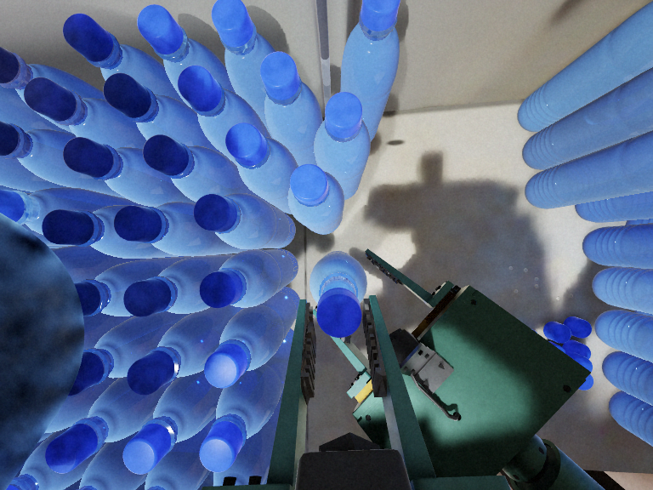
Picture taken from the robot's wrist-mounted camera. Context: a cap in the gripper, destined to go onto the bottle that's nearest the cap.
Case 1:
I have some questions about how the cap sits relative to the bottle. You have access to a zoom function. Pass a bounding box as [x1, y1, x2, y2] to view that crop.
[290, 250, 390, 350]
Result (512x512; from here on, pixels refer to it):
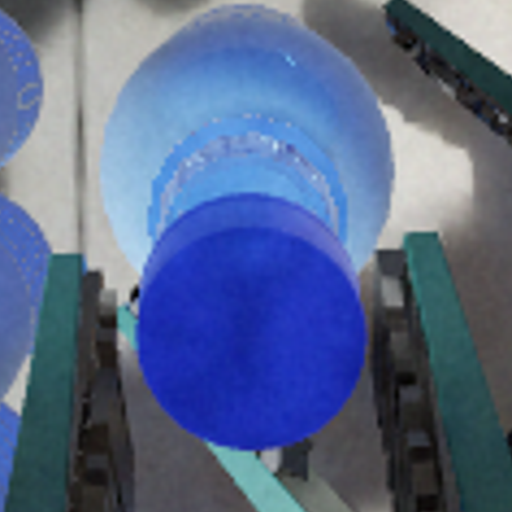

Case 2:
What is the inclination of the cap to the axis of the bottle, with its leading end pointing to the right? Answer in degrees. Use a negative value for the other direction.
-1
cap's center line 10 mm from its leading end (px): [250, 332]

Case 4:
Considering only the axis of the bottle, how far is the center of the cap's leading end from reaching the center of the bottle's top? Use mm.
Hard to tell from nearly end-on: roughly 0 to 17 mm. A side view would help.
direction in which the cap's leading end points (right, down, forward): [0.03, -0.12, 0.99]

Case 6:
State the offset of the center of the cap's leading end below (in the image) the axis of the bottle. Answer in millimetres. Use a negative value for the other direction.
5

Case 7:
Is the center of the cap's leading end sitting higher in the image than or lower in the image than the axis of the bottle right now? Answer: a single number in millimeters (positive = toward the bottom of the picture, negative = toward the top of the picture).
5
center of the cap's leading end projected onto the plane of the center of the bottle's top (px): [248, 277]
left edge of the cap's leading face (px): [138, 299]
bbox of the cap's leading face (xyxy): [138, 192, 359, 405]
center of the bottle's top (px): [248, 239]
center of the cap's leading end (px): [248, 299]
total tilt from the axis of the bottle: 7 degrees
